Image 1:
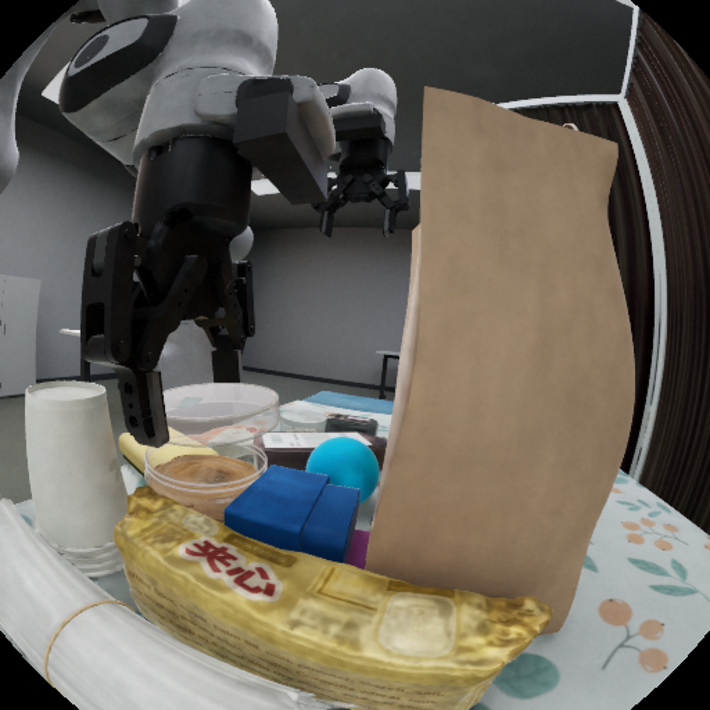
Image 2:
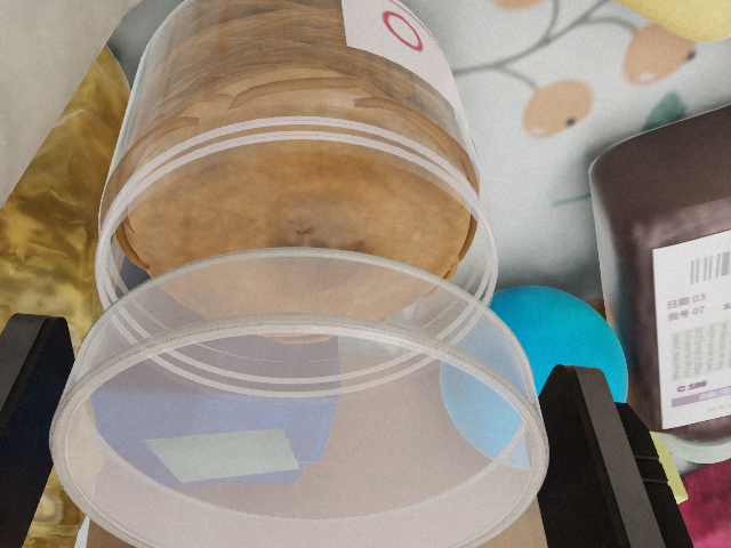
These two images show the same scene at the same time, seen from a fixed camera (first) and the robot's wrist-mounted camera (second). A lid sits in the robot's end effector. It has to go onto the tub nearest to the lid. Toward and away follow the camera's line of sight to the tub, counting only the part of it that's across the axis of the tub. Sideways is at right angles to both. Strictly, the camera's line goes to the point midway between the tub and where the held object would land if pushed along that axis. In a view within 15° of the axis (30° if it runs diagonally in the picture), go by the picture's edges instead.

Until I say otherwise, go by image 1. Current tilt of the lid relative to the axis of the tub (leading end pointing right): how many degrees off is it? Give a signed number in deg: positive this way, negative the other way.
+6
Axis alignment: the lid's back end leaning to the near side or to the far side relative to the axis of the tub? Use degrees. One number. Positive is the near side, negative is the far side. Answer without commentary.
+2
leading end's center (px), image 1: [213, 420]
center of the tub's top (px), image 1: [205, 454]
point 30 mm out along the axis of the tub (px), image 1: [205, 409]
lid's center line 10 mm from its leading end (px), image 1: [211, 404]
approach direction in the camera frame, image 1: [-0.10, 0.99, 0.05]
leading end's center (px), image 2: [308, 414]
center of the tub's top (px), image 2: [303, 295]
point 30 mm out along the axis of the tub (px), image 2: [307, 427]
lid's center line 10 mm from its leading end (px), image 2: [305, 461]
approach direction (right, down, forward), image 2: [-0.08, -0.75, 0.66]
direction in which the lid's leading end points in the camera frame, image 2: [-0.01, -0.69, 0.73]
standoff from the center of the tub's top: 24.2 mm
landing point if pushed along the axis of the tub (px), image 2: [304, 312]
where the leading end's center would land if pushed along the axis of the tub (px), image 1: [213, 456]
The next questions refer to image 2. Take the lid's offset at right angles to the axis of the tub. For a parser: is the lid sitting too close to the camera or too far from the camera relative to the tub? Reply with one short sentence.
It is too far from the camera.
